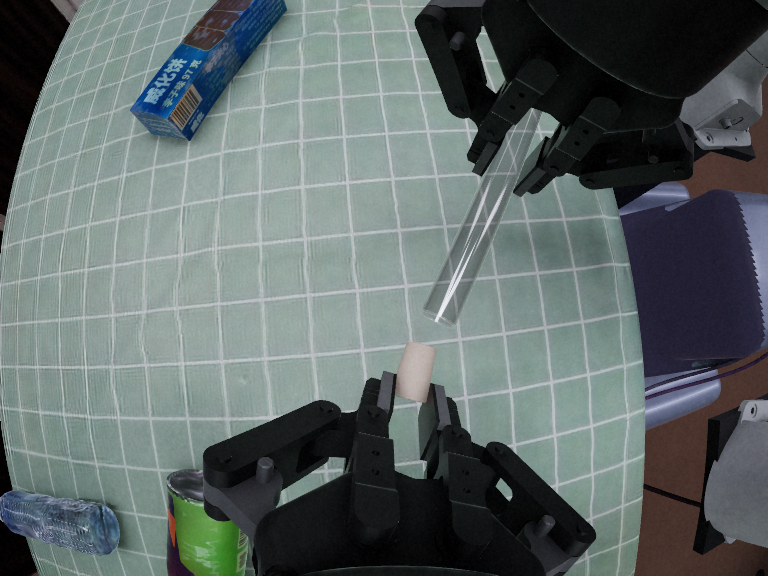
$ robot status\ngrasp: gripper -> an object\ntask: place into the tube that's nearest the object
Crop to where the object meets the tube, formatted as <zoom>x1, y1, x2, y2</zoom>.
<zoom>360, 270, 510, 420</zoom>
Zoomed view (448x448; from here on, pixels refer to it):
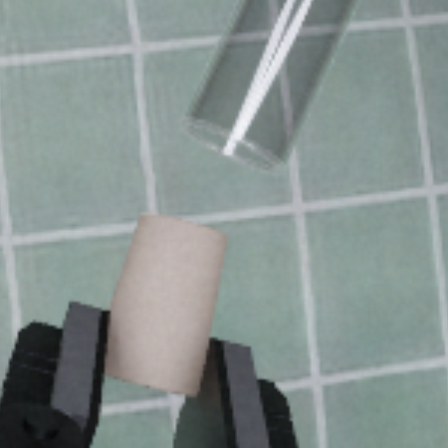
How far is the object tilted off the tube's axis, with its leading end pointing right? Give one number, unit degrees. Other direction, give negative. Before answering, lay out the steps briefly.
Leading end at (184, 224)
20 mm back along its center line: (154, 338)
If it were straight, that would be at (132, 330)
The difference has a component of 23.6 px right
At about 5.96 px/mm, that's 23.6 / 5.96 = 4.0 mm
Its rear end leans asin(4.0 / 20) = 12° that way, so its leading end points left
Answer: -12
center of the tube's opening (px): (229, 150)
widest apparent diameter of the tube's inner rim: 102 px
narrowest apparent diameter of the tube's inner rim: 17 px
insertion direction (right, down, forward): [0.44, -0.88, 0.18]
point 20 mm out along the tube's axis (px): (178, 257)
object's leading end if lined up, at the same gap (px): (193, 226)
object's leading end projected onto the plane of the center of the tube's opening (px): (220, 149)
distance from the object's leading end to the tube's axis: 3.7 mm
